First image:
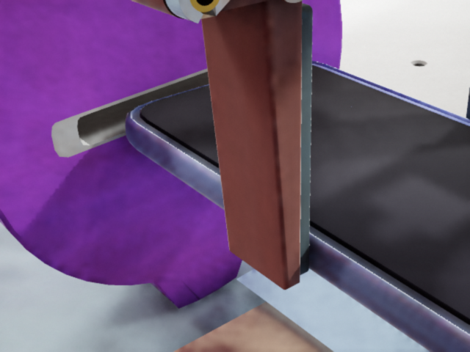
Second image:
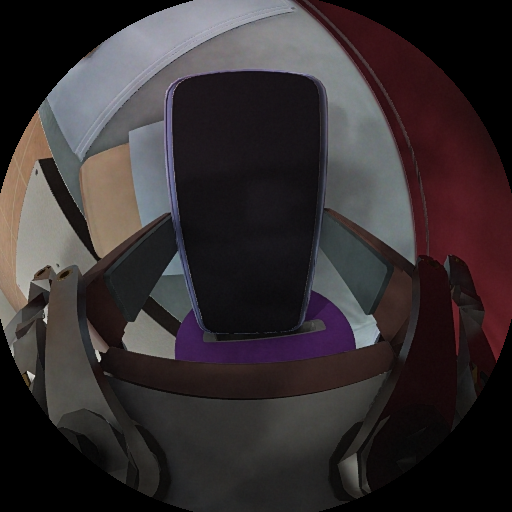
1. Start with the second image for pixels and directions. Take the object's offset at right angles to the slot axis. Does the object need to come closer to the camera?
Yes.
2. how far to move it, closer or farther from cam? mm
closer, 2 mm
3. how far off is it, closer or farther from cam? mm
farther, 2 mm
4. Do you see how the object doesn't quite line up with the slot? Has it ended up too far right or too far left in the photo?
It's ended up too far left.
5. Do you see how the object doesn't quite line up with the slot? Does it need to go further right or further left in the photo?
It needs to go further right.
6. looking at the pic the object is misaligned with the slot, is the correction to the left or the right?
to the right
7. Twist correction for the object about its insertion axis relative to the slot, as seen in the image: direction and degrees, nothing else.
counterclockwise 3°
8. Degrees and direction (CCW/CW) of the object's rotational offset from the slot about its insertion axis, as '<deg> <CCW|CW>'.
3 CW
